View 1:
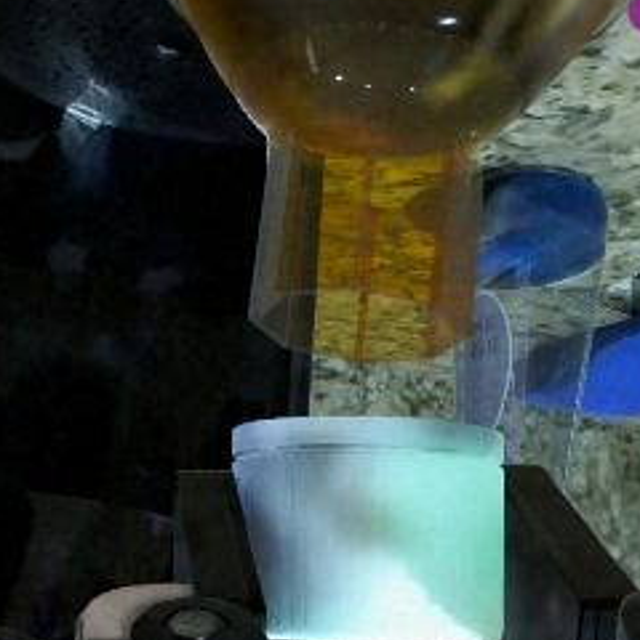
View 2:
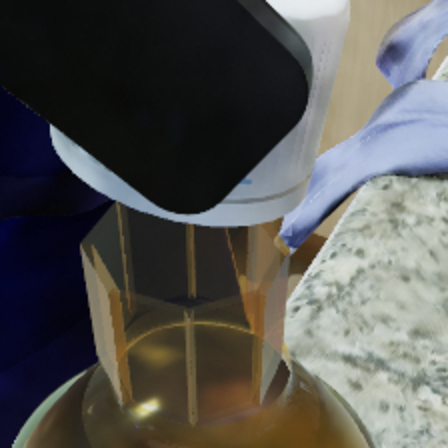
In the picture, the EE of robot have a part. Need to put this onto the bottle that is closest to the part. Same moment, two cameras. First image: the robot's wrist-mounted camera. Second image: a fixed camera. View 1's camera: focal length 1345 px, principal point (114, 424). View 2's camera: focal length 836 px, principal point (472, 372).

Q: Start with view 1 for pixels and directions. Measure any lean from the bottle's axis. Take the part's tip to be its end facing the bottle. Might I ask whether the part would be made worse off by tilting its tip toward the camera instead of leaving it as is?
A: Yes

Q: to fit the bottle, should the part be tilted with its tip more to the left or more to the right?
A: right

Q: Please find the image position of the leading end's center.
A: (365, 433)

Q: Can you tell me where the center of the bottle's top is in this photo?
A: (357, 327)

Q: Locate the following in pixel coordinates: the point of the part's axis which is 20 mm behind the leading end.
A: (361, 601)

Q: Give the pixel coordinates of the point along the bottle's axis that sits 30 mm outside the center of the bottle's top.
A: (331, 567)

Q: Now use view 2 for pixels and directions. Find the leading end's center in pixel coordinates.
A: (186, 152)

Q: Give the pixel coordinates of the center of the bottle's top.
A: (188, 246)

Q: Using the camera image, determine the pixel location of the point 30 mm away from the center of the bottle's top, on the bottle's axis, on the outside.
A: (181, 34)

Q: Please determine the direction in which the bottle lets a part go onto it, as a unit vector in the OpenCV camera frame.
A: [-0.21, 0.67, 0.71]

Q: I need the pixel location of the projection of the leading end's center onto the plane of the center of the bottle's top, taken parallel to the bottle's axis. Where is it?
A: (189, 235)

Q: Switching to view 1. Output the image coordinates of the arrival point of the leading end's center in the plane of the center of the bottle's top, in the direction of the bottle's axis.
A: (376, 329)

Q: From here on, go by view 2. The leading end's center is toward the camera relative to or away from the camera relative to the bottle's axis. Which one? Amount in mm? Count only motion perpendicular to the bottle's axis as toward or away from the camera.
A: Away, 2.3 mm

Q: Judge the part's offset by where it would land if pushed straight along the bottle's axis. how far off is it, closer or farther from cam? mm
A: farther, 2.3 mm
